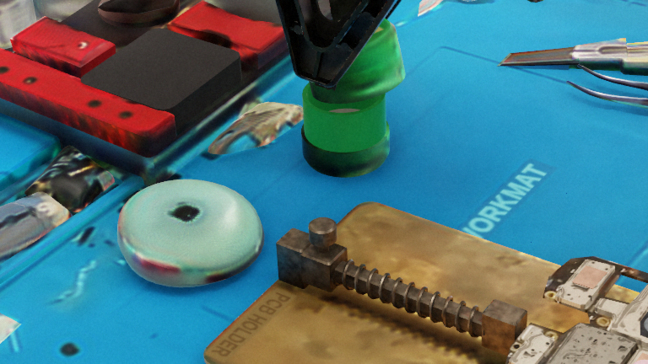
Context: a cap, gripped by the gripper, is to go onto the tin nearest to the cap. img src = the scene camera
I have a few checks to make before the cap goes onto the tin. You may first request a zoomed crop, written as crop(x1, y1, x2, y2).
crop(230, 0, 420, 190)
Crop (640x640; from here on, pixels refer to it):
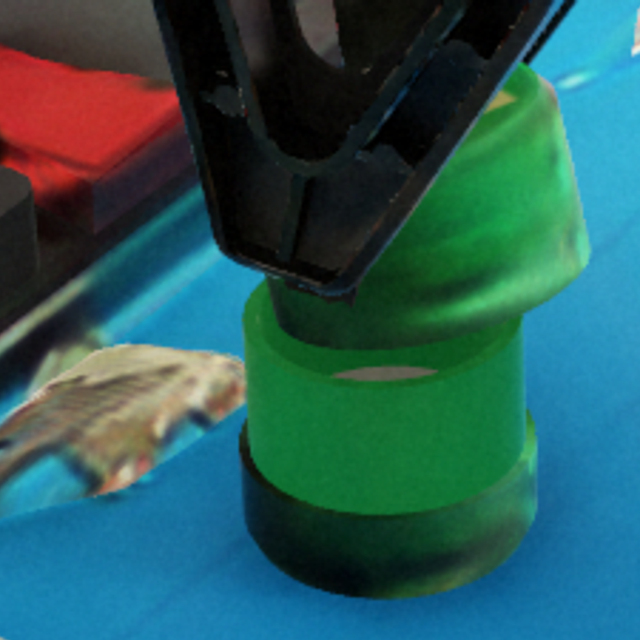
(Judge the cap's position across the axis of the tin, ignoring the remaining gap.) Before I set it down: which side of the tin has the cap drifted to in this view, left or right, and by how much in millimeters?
Right, 5 millimeters
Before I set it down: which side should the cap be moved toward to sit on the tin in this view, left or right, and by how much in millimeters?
Left, 5 millimeters
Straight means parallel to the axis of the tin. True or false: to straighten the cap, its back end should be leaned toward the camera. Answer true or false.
true
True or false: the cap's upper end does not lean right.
true
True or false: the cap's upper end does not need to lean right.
false
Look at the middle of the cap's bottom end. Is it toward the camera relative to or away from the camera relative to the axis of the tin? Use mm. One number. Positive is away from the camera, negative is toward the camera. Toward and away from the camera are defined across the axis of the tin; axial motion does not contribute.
-2
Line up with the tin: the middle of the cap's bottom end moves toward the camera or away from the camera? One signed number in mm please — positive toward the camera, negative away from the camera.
-2
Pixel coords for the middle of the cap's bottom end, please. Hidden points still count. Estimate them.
(432, 279)
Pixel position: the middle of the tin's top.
(382, 313)
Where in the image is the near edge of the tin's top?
(384, 389)
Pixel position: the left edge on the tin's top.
(240, 318)
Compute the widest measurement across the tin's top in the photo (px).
281 px
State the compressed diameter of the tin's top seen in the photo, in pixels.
147 px
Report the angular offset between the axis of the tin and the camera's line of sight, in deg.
58°
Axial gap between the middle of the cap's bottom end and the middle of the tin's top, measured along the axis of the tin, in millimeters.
5 mm
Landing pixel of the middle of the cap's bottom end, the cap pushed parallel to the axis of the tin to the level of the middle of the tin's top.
(433, 324)
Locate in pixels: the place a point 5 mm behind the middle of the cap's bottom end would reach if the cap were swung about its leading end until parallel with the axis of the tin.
(430, 233)
